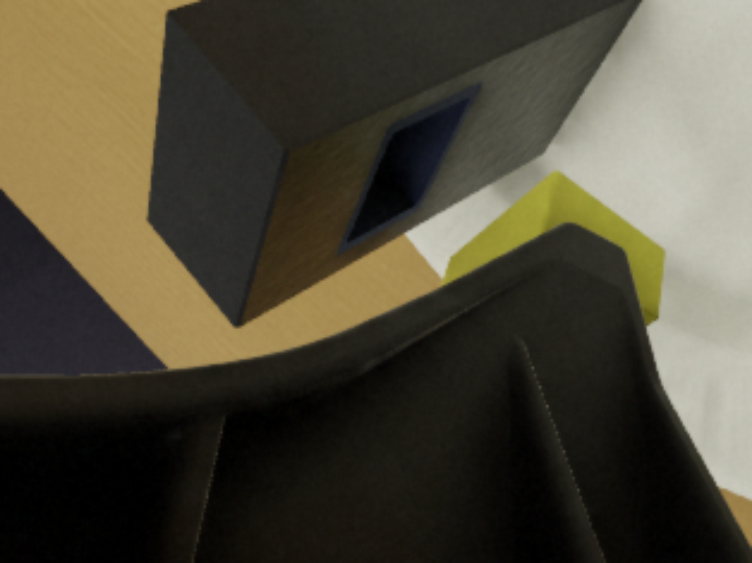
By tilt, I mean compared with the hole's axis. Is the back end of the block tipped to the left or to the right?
right
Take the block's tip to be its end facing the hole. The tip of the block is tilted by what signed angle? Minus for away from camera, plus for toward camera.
+31.0°
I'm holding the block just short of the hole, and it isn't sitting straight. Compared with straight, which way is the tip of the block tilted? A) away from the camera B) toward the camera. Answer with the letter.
B
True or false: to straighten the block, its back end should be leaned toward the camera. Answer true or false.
true
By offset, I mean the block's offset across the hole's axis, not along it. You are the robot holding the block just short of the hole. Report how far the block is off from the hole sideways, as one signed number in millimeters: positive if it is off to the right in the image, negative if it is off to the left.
+2.5 mm
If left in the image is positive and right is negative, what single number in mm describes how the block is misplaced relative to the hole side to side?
-2.5 mm
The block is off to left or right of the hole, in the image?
Right
